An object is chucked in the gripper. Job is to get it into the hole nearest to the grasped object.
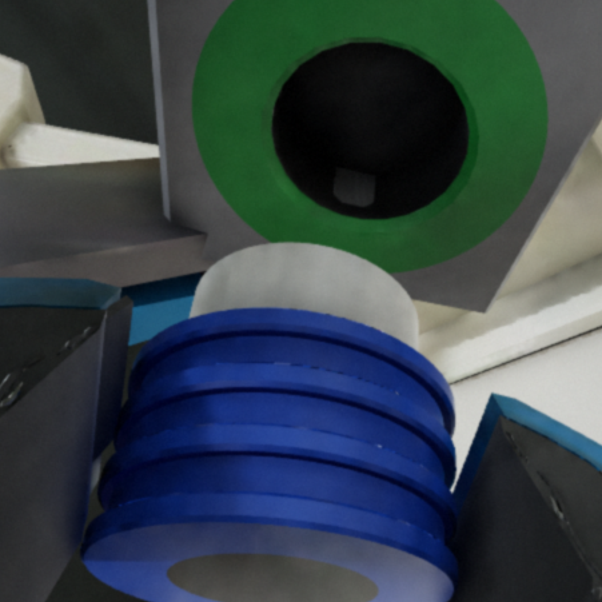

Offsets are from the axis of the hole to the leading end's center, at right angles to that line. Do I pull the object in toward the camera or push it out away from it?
Pull it in toward the camera, 4 mm.
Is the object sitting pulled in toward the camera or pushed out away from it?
Pushed out away from the camera, 4 mm.
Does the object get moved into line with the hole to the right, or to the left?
right
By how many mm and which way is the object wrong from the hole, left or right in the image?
7 mm left
